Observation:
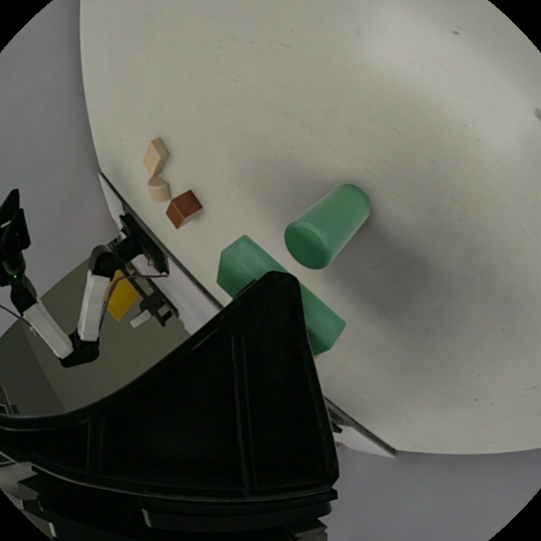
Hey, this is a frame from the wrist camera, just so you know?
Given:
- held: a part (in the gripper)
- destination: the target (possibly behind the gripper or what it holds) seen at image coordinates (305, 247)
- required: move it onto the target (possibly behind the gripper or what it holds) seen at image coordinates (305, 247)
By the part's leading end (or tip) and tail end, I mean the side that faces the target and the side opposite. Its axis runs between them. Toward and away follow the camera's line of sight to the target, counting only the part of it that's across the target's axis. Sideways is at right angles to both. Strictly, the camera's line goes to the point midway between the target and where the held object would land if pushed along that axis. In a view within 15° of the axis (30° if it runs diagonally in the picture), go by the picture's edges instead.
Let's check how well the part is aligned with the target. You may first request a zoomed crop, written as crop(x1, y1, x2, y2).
crop(210, 190, 400, 380)
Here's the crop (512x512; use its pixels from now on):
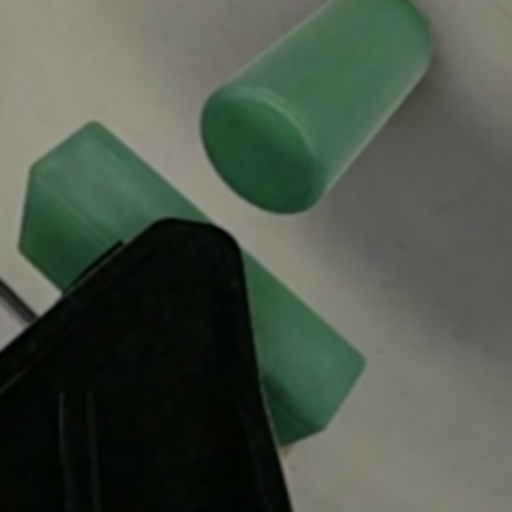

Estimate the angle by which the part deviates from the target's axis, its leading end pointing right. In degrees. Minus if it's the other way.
0

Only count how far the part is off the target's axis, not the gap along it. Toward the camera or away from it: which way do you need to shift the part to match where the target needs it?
Toward

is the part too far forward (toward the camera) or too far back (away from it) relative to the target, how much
too far back, 3 mm

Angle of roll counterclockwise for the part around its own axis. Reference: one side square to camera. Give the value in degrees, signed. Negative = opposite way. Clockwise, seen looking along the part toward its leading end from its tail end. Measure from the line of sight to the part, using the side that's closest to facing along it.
3
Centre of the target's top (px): (256, 155)
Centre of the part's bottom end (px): (204, 271)
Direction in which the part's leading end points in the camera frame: [0.62, -0.58, 0.53]
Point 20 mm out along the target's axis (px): (197, 214)
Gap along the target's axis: 26 mm
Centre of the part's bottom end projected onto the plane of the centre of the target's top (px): (279, 191)
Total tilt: 0 degrees
